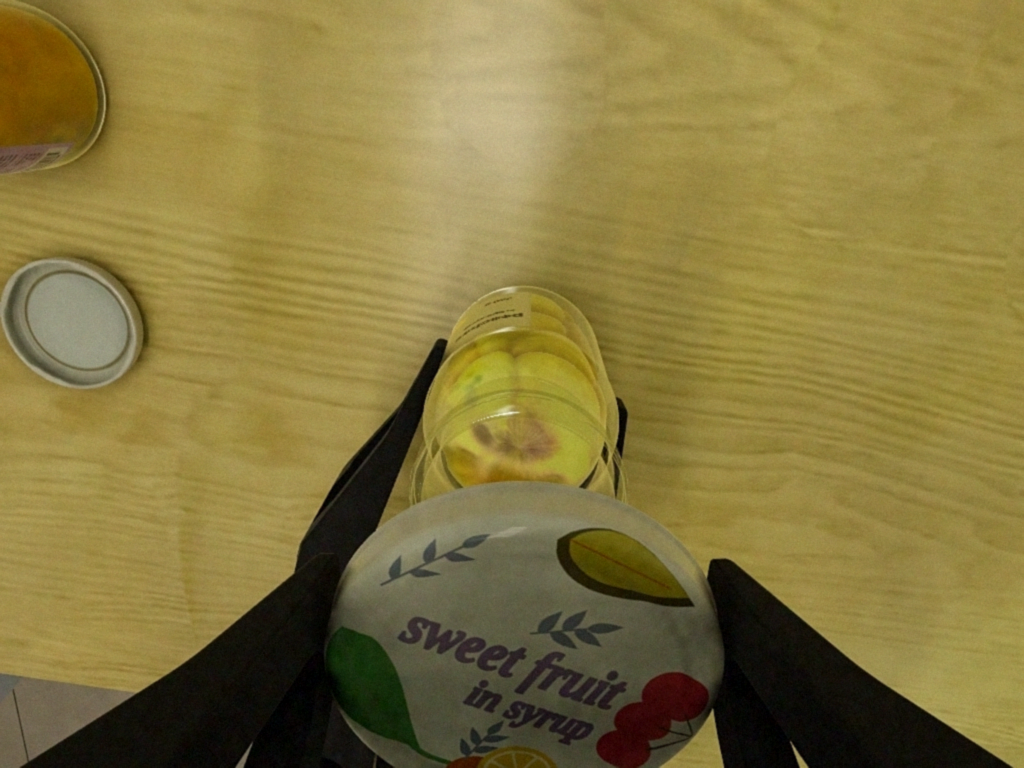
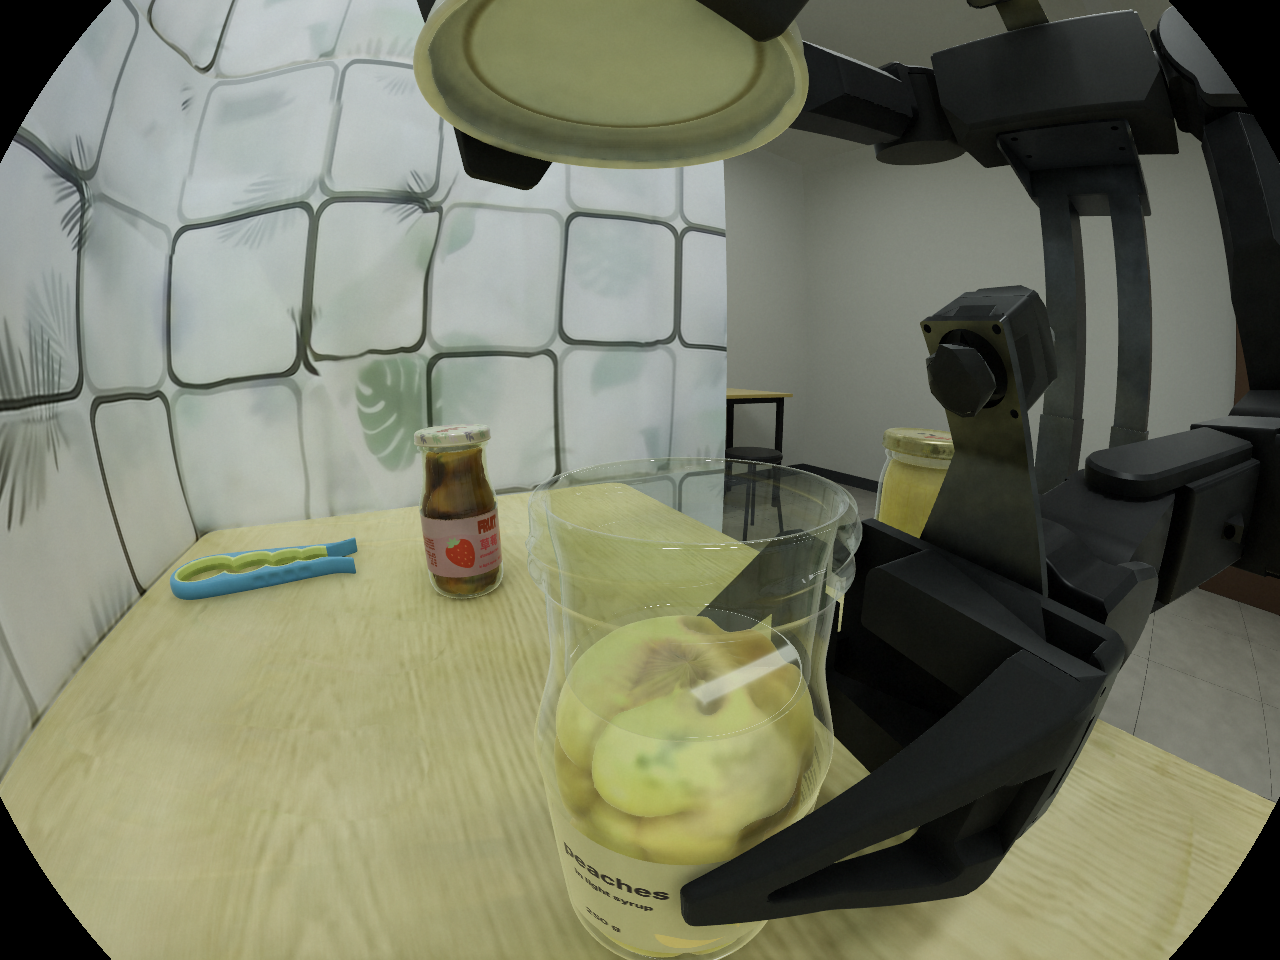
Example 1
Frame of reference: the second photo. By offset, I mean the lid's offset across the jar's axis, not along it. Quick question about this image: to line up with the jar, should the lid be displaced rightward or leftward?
It should be displaced rightward.
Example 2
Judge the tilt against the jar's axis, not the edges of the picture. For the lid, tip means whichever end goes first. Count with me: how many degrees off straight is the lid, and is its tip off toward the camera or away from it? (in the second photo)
3.2 degrees, toward the camera.
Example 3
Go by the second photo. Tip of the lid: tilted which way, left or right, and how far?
4.4° to the left
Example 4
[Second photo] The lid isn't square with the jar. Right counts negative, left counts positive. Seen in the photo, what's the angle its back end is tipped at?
-4.4°
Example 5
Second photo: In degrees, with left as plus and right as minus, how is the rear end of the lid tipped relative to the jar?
-4.4°
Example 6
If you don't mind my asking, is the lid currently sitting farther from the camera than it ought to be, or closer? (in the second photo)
closer
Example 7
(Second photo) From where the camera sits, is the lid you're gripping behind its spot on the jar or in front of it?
In front
